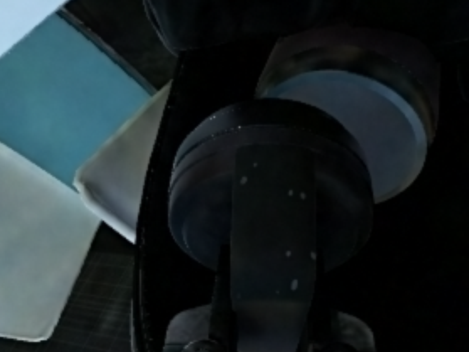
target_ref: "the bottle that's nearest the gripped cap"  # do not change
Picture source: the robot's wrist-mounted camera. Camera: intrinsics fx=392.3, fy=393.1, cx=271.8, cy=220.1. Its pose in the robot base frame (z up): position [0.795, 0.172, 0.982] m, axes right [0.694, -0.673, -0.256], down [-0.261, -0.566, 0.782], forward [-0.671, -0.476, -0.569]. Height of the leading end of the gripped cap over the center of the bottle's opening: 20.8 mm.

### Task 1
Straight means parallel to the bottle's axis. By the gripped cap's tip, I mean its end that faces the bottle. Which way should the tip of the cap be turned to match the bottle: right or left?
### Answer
Right

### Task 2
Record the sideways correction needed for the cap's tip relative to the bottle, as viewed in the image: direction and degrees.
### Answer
Right, 14°

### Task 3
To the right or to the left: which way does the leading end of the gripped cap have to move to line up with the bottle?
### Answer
Right

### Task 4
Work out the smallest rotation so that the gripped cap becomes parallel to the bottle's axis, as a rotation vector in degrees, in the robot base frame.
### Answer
[-11, -9, 0]

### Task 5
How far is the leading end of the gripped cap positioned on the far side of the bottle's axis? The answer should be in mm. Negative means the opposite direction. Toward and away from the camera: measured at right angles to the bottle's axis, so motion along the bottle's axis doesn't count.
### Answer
-0.9

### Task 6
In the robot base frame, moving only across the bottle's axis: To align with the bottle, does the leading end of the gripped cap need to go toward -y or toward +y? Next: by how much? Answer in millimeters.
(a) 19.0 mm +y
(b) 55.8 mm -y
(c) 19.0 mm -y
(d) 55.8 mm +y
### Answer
c

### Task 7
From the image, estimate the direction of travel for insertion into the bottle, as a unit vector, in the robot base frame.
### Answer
[0.00, 0.00, -1.00]
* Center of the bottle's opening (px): [333, 150]
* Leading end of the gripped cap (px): [271, 167]
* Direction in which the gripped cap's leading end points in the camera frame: [0.01, -0.82, 0.57]
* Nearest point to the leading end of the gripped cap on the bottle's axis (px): [324, 184]
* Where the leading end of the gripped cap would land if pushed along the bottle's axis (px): [283, 134]
